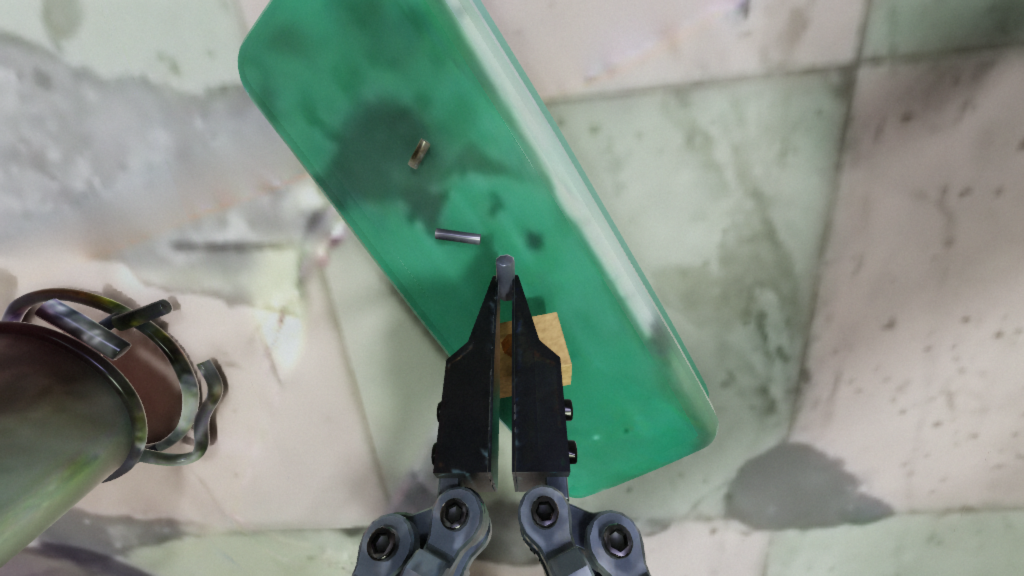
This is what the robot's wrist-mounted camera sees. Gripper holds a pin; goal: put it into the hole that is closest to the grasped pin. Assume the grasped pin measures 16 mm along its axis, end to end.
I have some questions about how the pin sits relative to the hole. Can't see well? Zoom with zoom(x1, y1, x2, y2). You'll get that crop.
zoom(450, 270, 600, 420)
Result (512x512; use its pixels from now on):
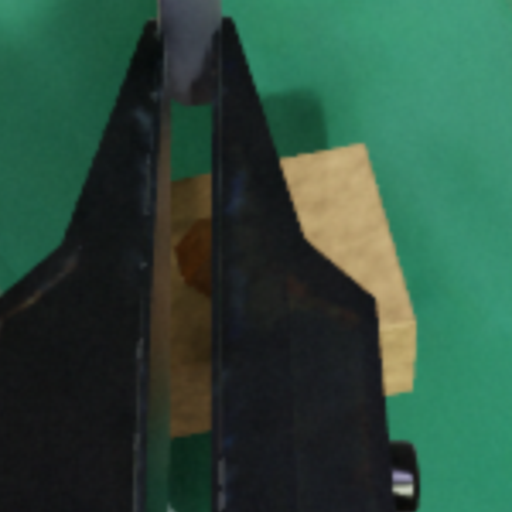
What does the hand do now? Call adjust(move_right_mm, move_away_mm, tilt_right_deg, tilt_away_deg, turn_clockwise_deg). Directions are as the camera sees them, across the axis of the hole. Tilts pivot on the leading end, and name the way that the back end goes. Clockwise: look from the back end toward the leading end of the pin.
adjust(-0.1, -2.7, -5, -5, 0)
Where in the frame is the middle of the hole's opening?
[224, 255]
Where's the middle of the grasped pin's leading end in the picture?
[193, 86]
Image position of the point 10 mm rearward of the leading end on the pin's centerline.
[189, 11]
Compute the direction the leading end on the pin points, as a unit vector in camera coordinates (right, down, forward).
[0.02, 0.68, 0.73]
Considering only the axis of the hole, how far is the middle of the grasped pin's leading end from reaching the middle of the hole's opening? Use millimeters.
28.8 mm
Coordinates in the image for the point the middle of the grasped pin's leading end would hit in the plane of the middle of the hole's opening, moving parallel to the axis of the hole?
[221, 234]
